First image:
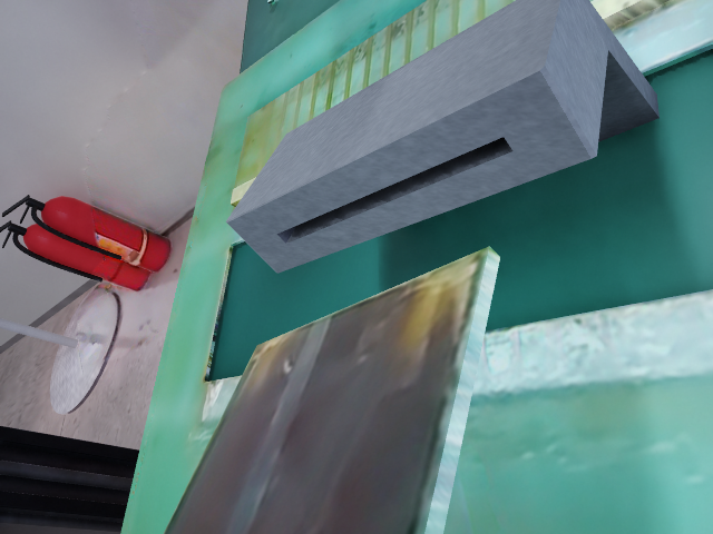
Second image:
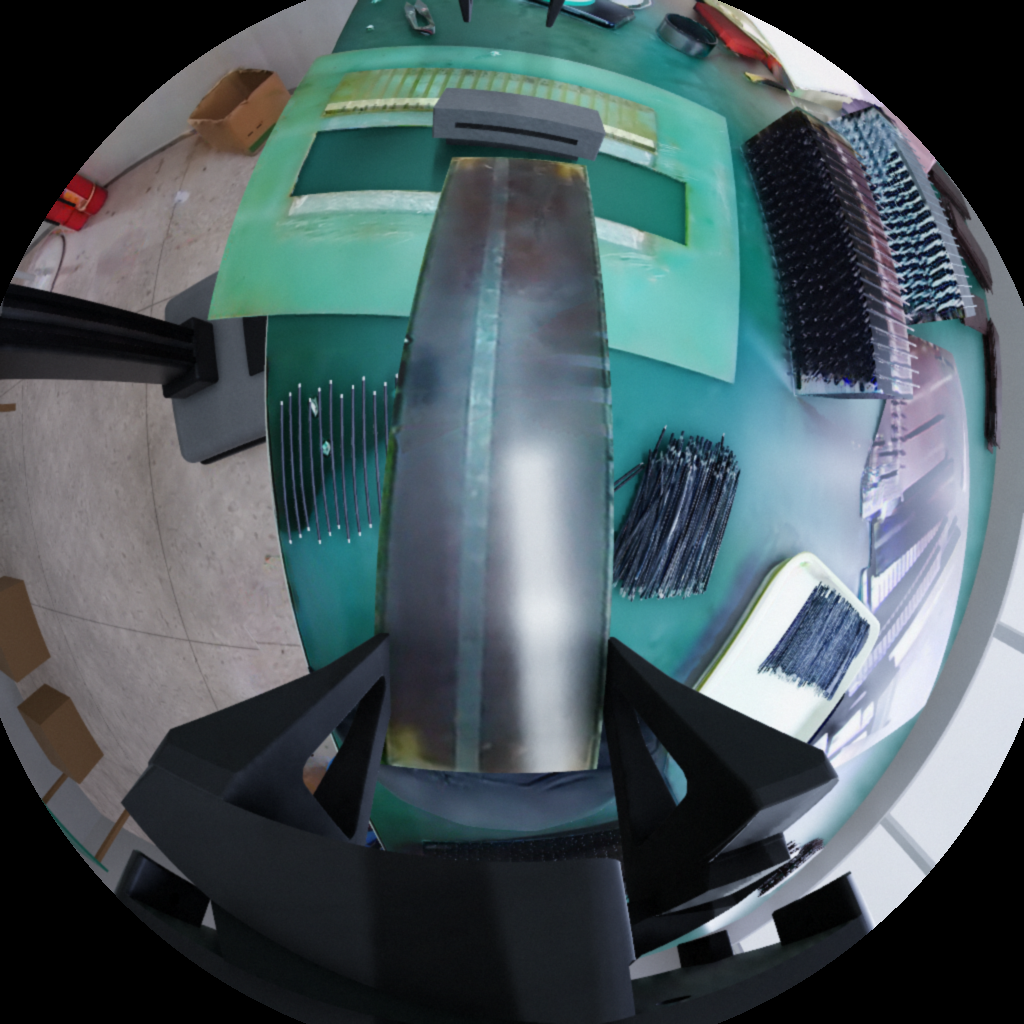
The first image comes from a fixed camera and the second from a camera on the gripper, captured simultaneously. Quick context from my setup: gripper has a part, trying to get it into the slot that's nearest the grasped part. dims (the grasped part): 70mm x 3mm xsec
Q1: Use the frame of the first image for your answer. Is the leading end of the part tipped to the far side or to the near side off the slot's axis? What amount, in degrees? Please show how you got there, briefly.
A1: Leading end at (356, 308)
30 mm back along its center line: (306, 438)
If it were straight, that would be at (302, 436)
The difference has a component of 0.5 px to the far side
At about 2.34 px/mm, that's 0.5 / 2.34 = 0.2 mm
Its rear end leans asin(0.2 / 30) = 0° that way
Final answer: 0°
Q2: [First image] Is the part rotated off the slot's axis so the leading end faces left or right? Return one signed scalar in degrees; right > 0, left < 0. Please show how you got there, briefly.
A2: Leading end at (356, 308)
30 mm back along its center line: (306, 438)
If it were straight, that would be at (302, 436)
The difference has a component of 4.0 px right
At about 5.69 px/mm, that's 4.0 / 5.69 = 0.7 mm
Its rear end leans asin(0.7 / 30) = 1° that way, so its leading end points left
Final answer: -1
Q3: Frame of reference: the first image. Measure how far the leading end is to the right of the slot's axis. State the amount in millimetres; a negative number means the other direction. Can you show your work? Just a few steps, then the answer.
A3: Leading end at (356, 308), slot at (377, 198)
Gap along the axis ≈ 32.7 mm
Pushed straight in, it lands at (399, 207)
Its miss has a component of 23.5 px right
Scale that way ≈ 4.14 px/mm
Offset = 23.5 / 4.14 = 5.7 mm
Final answer: 5.7
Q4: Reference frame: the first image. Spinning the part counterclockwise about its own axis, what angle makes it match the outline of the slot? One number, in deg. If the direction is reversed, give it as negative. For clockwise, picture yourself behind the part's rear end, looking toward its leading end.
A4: -6
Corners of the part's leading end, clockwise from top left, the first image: (257, 343), (489, 246), (500, 257), (266, 350)
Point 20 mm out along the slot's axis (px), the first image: (351, 256)
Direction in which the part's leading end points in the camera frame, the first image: [0.30, -0.72, 0.63]
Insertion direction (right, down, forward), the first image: [0.32, -0.70, 0.64]
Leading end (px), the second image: (519, 160)
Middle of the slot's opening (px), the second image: (516, 131)
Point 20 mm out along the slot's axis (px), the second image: (515, 143)
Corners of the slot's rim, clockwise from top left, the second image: (455, 122), (578, 140), (576, 145), (454, 127)
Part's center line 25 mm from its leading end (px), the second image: (517, 182)
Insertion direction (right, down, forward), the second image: [0.05, -0.98, 0.17]
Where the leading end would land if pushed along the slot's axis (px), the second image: (521, 138)
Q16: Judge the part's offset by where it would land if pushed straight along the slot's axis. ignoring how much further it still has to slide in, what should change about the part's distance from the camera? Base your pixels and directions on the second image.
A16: make it closer
